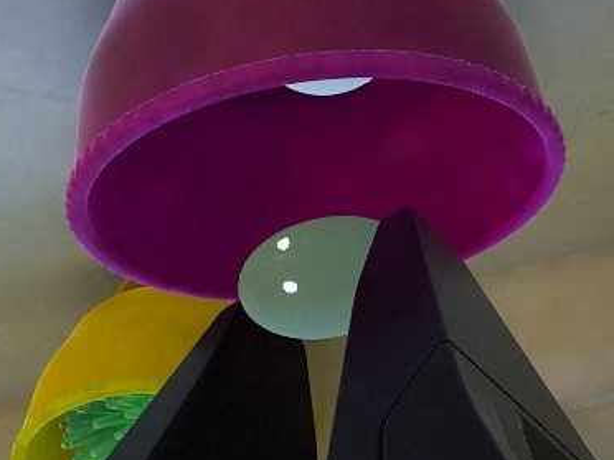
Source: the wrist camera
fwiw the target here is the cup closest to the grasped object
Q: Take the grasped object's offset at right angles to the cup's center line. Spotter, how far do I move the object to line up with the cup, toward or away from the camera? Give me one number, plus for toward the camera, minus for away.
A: -1 mm

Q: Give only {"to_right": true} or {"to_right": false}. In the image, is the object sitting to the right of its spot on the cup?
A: {"to_right": false}

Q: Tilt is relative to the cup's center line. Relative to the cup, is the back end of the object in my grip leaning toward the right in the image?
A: Yes

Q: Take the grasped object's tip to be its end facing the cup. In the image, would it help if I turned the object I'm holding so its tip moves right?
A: Yes

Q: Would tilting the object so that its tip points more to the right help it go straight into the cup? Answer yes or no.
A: yes

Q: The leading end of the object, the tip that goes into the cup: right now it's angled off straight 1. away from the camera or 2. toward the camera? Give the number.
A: 1

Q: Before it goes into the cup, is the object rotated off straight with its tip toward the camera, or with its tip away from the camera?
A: It's rotated with its tip away from the camera.
